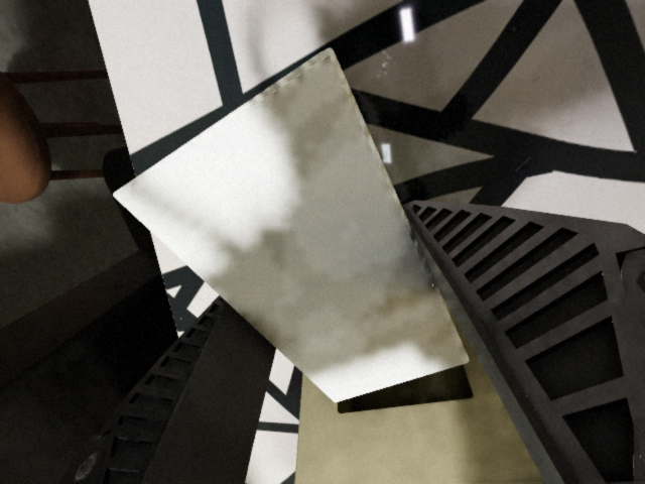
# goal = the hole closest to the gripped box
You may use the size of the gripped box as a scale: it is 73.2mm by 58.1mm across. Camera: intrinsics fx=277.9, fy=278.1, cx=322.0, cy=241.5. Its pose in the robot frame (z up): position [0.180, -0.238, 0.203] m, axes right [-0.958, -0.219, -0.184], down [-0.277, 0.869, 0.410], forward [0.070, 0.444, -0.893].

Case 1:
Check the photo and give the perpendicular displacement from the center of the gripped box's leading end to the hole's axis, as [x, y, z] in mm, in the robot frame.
[0.4, 0.3, 0.1]
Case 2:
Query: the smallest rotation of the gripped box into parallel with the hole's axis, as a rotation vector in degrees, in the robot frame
[-5, -5, -3]
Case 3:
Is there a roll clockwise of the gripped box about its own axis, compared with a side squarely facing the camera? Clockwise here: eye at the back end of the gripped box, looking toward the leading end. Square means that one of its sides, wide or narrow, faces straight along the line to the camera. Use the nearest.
yes
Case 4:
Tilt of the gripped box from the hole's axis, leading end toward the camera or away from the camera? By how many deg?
8° toward
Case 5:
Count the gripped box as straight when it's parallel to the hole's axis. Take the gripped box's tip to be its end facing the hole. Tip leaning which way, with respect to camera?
Toward the camera.
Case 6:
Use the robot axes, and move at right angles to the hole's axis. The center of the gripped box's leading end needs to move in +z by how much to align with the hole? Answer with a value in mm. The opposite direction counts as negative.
0.1
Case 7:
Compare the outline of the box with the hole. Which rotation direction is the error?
Counterclockwise
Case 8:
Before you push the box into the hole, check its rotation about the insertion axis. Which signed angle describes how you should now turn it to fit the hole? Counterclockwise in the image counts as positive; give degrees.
-7°
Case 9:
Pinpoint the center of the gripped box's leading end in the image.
(380, 314)
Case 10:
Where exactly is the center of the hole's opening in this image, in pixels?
(387, 328)
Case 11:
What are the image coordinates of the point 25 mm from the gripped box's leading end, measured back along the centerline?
(359, 283)
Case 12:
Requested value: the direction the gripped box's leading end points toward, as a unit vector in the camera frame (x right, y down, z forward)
[0.49, 0.72, 0.50]
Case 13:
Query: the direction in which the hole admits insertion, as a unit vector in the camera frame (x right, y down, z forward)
[0.44, 0.66, 0.61]
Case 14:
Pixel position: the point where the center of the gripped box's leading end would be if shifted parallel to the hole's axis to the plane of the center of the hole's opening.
(388, 327)
